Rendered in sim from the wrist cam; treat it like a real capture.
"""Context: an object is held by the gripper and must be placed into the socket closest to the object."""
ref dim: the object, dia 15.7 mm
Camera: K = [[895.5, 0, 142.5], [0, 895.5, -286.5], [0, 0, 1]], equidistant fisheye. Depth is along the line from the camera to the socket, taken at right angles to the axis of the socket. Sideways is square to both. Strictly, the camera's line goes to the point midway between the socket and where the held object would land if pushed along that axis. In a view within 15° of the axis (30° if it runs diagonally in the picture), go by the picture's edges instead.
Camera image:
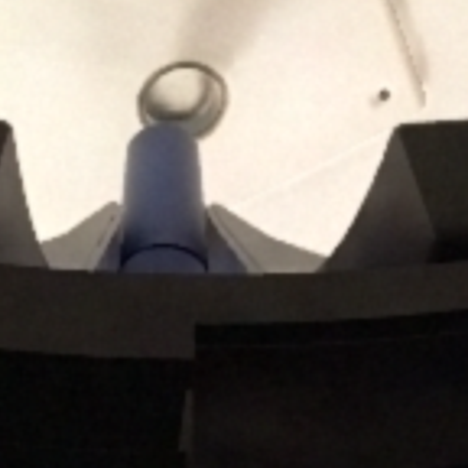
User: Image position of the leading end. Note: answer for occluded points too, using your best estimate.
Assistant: (162, 155)
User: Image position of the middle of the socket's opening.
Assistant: (183, 103)
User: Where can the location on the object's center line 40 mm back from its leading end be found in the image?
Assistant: (163, 254)
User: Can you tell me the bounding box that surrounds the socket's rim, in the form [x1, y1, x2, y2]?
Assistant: [145, 68, 221, 138]
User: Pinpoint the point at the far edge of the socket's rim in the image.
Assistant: (198, 134)
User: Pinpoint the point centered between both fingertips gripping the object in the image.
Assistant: (159, 220)
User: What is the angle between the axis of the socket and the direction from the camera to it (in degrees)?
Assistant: 25°
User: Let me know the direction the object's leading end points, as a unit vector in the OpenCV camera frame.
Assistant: [0.02, 0.03, 1.00]
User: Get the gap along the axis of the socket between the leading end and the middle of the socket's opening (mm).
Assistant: 23.9 mm
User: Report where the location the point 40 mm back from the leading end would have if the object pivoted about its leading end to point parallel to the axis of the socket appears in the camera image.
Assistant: (204, 250)
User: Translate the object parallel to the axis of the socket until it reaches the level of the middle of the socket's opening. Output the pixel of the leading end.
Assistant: (144, 112)
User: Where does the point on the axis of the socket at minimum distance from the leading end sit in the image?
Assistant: (206, 144)
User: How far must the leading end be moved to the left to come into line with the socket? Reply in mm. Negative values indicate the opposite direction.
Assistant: -9.2
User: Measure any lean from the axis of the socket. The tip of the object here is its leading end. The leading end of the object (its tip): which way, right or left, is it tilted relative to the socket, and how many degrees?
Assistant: Right, 9°
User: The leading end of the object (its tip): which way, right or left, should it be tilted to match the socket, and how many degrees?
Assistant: Left, 9°
